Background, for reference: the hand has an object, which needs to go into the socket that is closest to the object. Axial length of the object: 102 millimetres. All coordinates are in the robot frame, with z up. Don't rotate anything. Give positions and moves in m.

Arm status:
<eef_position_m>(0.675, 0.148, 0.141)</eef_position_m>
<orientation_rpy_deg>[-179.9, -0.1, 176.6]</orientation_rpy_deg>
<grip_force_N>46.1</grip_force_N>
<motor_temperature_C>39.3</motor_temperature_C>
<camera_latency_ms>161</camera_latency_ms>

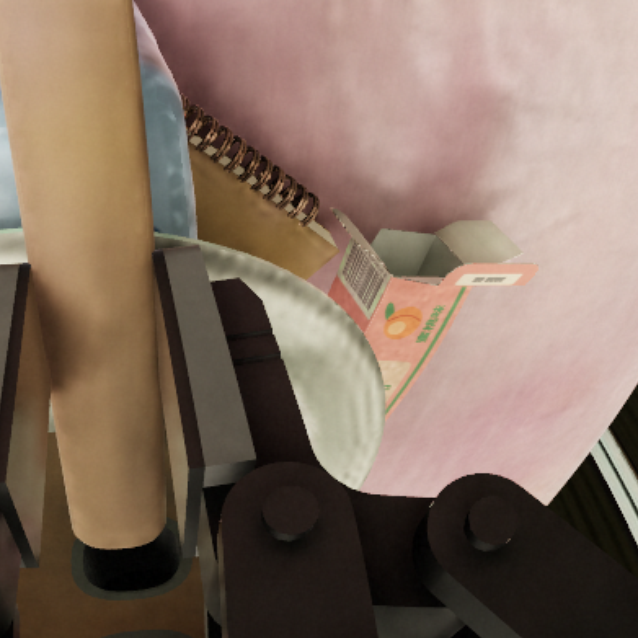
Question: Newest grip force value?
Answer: 46.1 N
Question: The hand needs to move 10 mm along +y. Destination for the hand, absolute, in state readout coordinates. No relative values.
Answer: (0.675, 0.158, 0.141)
